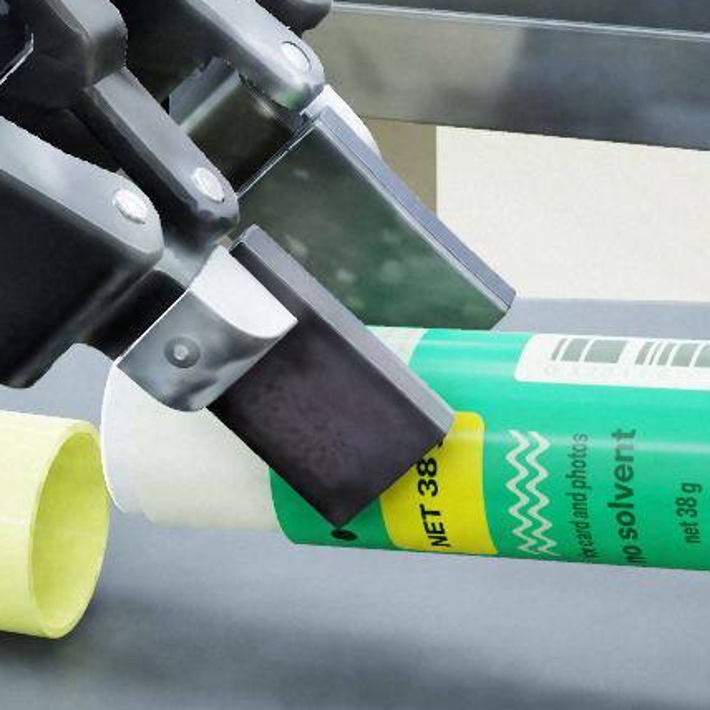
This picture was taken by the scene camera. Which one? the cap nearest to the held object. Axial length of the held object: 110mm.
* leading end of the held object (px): [132, 424]
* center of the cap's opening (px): [70, 529]
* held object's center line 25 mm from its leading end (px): [305, 434]
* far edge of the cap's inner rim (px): [104, 533]
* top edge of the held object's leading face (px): [138, 334]
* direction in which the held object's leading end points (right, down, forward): [-0.92, -0.06, 0.38]
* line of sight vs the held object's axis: 69°
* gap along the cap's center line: 9.4 mm
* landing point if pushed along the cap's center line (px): [69, 416]
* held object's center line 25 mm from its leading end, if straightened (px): [305, 447]

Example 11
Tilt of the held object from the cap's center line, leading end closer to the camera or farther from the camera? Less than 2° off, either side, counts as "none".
none

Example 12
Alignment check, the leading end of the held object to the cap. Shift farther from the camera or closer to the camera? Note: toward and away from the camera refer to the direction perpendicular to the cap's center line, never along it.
farther

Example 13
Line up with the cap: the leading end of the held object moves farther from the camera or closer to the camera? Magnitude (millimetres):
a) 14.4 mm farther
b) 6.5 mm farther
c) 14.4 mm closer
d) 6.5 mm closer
b

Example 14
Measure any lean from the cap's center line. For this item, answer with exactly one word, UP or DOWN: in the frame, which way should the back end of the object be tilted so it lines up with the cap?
DOWN

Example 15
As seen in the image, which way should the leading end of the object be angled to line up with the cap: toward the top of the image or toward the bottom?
top
